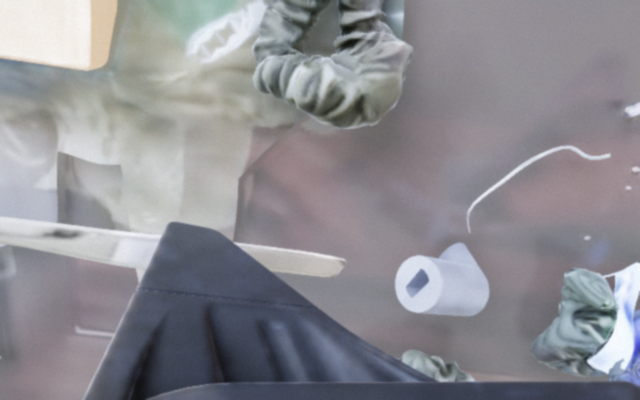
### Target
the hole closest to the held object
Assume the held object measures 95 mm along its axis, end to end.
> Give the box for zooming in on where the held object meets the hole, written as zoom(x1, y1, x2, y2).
zoom(250, 160, 480, 390)
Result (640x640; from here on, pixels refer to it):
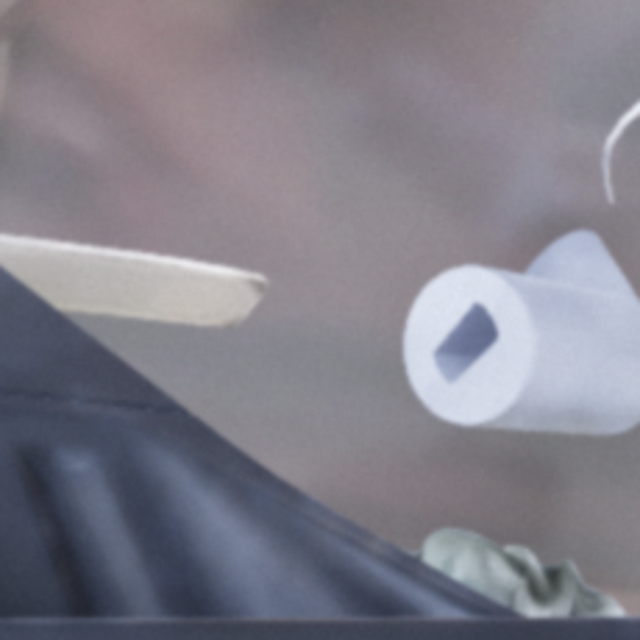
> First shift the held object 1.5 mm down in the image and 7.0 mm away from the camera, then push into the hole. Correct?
No. That move goes the wrong way. Shift the held object 1.5 mm down in the image and 7.0 mm toward the camera. Then guide it straight in.
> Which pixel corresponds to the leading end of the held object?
(258, 300)
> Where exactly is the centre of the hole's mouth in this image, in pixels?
(465, 344)
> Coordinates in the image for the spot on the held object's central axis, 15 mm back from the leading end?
(141, 287)
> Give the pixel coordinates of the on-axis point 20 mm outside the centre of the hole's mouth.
(340, 327)
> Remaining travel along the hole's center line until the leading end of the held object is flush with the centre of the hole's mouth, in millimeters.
24.5 mm
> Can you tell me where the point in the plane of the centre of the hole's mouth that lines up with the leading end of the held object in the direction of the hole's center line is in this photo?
(415, 323)
